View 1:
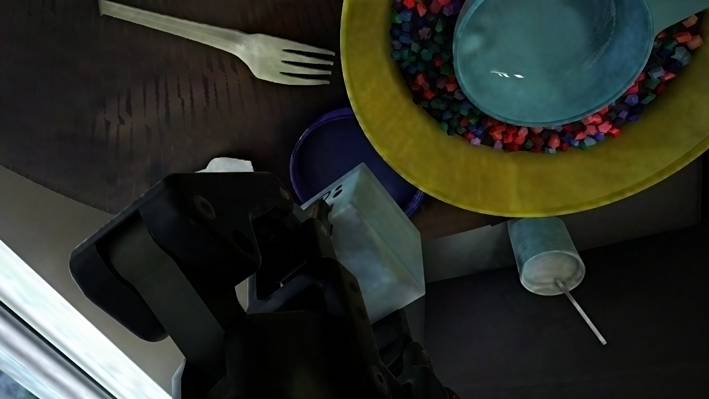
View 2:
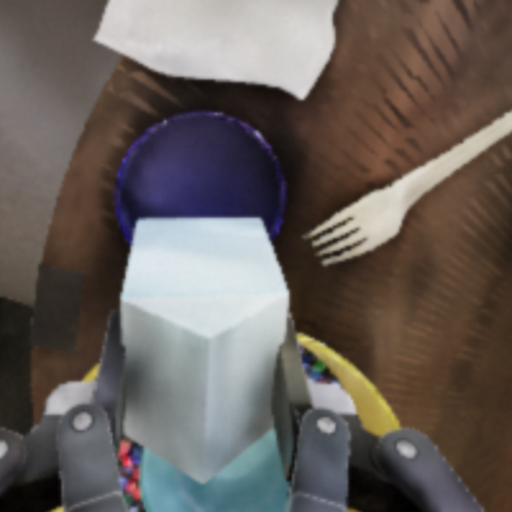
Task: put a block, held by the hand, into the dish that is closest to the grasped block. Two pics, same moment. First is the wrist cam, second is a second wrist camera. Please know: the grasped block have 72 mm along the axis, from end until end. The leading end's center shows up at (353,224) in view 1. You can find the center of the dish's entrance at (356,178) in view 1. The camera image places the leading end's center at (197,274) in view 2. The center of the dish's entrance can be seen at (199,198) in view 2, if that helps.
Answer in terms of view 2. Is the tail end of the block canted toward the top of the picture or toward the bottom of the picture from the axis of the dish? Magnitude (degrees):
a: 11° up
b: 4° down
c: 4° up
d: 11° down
d
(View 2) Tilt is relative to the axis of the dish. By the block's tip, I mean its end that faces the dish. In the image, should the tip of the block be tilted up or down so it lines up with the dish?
down
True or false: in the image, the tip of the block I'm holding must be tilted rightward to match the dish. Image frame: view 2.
True
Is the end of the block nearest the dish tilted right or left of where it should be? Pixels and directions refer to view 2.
left
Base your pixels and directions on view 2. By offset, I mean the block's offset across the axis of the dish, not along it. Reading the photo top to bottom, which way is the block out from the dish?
Toward the bottom
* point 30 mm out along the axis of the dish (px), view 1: (349,204)
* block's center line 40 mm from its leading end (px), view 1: (343,261)
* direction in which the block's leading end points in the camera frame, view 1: [0.10, -0.35, 0.93]
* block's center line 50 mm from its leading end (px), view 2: (206,360)
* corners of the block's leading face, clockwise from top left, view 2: (136,217), (261,216), (253,326), (137,329)
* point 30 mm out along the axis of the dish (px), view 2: (192,211)
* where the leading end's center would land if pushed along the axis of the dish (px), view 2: (211,230)
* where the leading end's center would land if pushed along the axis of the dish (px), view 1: (369,158)
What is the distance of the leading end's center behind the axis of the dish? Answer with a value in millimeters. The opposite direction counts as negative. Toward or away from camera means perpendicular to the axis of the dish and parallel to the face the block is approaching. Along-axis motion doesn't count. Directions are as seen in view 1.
-18
